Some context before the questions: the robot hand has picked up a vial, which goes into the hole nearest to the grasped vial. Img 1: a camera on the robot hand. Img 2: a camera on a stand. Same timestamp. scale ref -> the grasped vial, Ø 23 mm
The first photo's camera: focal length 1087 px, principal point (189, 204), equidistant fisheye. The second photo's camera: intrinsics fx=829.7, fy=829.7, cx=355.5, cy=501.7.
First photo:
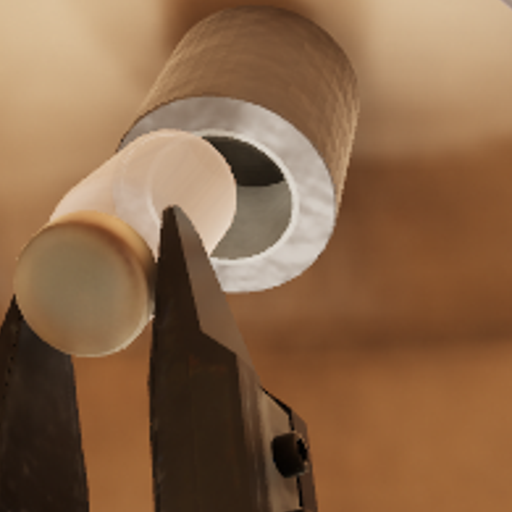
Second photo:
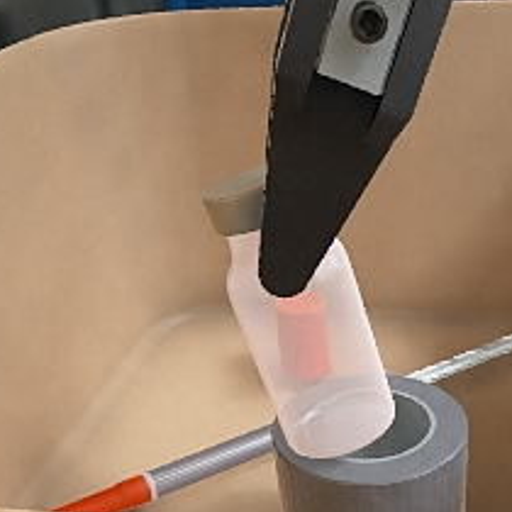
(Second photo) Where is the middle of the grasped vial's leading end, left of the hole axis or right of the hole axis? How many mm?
6 mm left
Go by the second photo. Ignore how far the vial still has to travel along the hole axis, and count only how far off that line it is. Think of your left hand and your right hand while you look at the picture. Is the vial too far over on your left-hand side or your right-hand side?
It's too far over on the left-hand side.
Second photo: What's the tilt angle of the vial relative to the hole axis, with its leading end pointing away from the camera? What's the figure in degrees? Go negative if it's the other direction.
-5
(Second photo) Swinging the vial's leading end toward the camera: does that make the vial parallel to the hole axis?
no
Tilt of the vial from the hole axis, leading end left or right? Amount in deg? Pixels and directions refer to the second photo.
14° right
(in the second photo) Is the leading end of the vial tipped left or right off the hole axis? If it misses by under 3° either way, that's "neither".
right
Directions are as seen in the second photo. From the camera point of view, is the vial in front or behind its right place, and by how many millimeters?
In front, 6 mm
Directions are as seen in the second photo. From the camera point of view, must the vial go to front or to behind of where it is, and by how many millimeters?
To behind, 6 mm
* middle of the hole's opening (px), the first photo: (221, 199)
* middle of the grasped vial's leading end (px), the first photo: (175, 190)
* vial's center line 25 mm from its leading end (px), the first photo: (135, 232)
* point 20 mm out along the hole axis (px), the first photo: (196, 261)
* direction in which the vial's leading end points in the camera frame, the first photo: [0.24, -0.28, 0.93]
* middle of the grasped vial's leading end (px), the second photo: (343, 429)
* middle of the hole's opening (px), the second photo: (369, 423)
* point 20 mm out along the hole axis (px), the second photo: (365, 338)
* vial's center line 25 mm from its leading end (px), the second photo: (303, 318)
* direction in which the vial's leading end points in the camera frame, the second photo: [0.29, 0.79, 0.53]
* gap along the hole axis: 3 mm
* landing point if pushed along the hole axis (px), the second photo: (344, 440)
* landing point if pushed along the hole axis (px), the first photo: (178, 183)
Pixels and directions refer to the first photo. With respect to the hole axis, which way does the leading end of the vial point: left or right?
right
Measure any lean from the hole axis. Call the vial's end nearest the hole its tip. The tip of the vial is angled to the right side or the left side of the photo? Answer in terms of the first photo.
It is angled to the right side.
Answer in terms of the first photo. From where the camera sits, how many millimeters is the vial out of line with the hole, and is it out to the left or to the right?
8 mm, to the left
